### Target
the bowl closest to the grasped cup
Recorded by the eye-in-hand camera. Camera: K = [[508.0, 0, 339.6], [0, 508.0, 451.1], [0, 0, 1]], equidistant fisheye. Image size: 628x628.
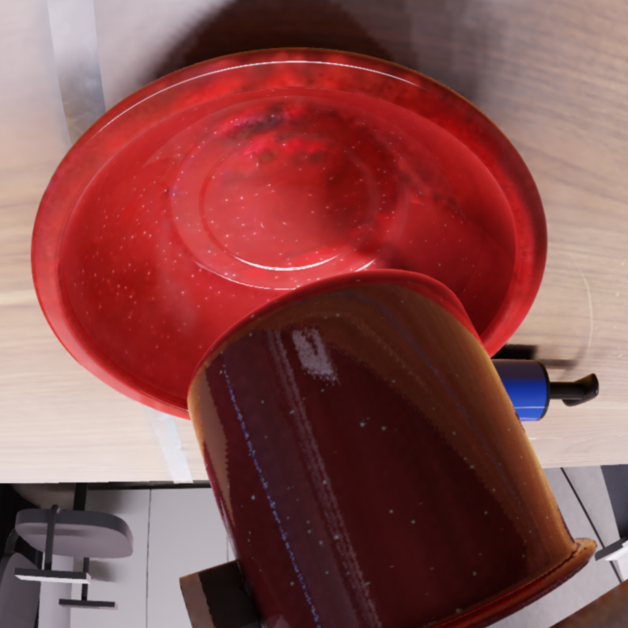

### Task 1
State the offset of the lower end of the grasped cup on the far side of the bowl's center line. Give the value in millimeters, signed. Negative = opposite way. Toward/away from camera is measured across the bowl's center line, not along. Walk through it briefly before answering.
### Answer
Leading end at (320,348), bowl at (291,308)
Gap along the axis ≈ 18.1 mm
Pushed straight in, it lands at (317,302)
Its miss has a component of 4.2 px towards the camera
Scale that way ≈ 2.16 px/mm
Offset = 4.2 / 2.16 = 1.9 mm
Final answer: -1.9

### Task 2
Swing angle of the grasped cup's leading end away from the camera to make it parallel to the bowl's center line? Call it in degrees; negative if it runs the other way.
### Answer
+11

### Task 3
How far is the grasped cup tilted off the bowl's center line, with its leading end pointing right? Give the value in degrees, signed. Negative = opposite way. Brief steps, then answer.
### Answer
Leading end at (320,348)
50 mm back along its center line: (386,511)
If it were straight, that would be at (335,514)
The difference has a component of 54.3 px right
At about 3.96 px/mm, that's 54.3 / 3.96 = 13.7 mm
Its tail end leans asin(13.7 / 50) = 16° that way, so its leading end points left
Final answer: -16
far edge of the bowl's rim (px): (303,422)
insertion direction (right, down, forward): [-0.09, -0.90, 0.43]
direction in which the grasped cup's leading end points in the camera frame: [-0.35, -0.91, 0.23]
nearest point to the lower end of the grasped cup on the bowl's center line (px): (293,354)
